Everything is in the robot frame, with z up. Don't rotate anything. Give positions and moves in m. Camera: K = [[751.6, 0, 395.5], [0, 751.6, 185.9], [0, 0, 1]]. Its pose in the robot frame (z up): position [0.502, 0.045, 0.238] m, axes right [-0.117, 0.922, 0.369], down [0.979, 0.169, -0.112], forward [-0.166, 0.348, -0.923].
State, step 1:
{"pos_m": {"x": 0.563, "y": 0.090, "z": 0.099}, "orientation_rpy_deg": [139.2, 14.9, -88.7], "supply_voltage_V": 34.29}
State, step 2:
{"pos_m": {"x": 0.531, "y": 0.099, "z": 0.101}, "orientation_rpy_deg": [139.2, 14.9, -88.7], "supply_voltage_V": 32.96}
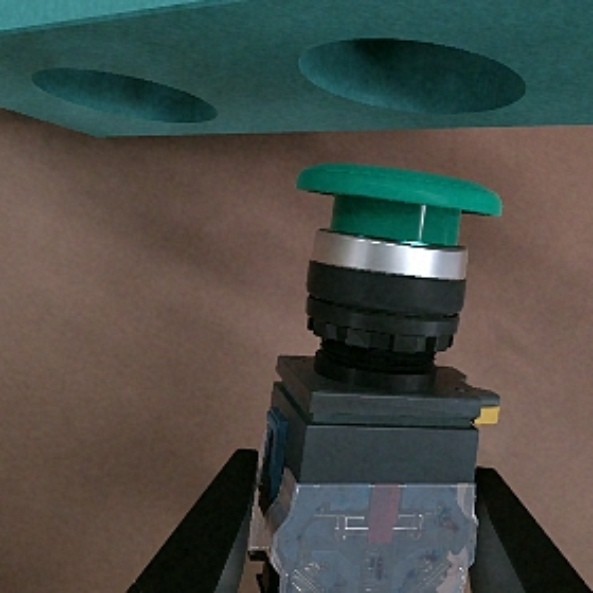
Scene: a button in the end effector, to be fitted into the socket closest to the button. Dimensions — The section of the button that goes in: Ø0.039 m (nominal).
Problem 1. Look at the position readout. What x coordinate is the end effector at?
0.531 m
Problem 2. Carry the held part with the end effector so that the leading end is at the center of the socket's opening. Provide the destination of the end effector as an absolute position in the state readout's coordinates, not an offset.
{"x": 0.517, "y": 0.095, "z": 0.111}
